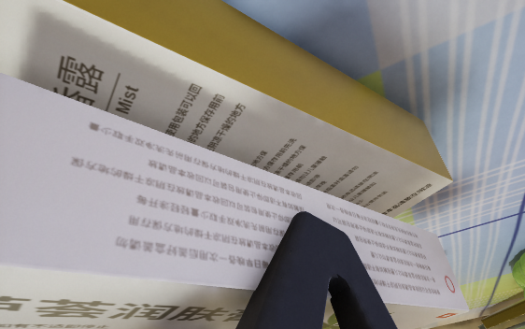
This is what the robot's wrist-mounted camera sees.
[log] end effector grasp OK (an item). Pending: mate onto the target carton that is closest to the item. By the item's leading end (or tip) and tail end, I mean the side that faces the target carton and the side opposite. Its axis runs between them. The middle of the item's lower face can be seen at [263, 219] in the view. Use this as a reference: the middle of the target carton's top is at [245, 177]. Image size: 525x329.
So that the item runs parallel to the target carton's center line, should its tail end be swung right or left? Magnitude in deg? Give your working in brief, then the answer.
Leading end at [263, 219]
10 mm back along its center line: [267, 253]
If it were straight, that would be at [267, 253]
The difference has a component of 0.4 px right
At about 3.96 px/mm, that's 0.4 / 3.96 = 0.1 mm
Its tail end leans asin(0.1 / 10) = 1° that way, so its leading end points left
Answer: 1° left

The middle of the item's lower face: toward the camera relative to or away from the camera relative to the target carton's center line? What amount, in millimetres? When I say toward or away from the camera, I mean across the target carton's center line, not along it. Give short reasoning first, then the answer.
Leading end at [263, 219], target carton at [245, 177]
Gap along the axis ≈ 17.3 mm
Pushed straight on, it lands at [258, 169]
Its miss has a component of 6.8 px toward the camera
Scale that way ≈ 1.99 px/mm
Offset = 6.8 / 1.99 = 3.4 mm
Answer: 3.4 mm toward

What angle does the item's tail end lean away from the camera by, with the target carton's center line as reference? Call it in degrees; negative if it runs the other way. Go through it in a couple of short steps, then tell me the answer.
If it were straight, the item would be seen about 61° from end-on
It's seen about 61° from end-on
Its tail end leans 61 - 61 = 0°
Answer: 0

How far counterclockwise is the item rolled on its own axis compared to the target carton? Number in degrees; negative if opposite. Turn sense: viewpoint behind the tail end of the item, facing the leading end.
-4
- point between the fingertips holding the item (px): [276, 257]
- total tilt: 1°
